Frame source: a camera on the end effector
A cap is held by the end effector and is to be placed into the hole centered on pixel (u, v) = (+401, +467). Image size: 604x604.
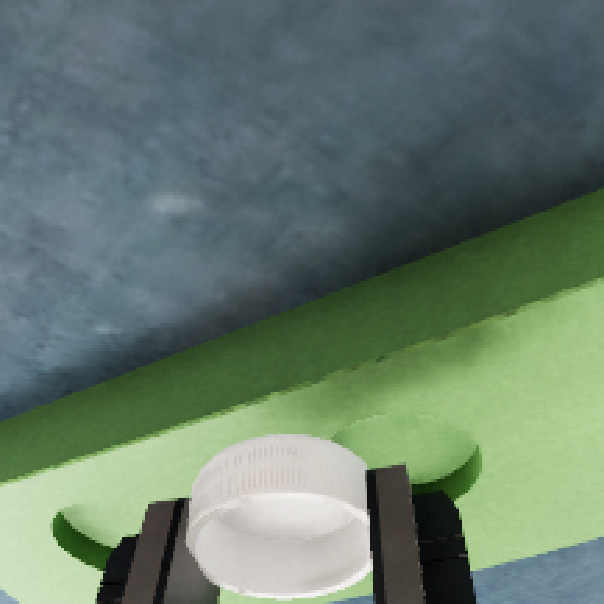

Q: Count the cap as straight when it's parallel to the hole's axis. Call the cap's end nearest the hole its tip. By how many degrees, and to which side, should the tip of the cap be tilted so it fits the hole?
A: 5.8° to the right
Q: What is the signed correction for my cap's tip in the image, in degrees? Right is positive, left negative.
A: 5.8°
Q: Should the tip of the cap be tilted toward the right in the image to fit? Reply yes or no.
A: yes
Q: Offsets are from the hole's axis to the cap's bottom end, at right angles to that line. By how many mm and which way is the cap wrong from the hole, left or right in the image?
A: 21.5 mm left
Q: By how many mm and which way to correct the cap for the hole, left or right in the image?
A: 21.5 mm right
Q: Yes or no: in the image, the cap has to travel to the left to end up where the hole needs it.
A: No
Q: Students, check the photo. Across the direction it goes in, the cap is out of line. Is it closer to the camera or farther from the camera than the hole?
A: Closer
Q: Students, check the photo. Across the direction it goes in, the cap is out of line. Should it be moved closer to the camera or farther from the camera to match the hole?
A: Farther
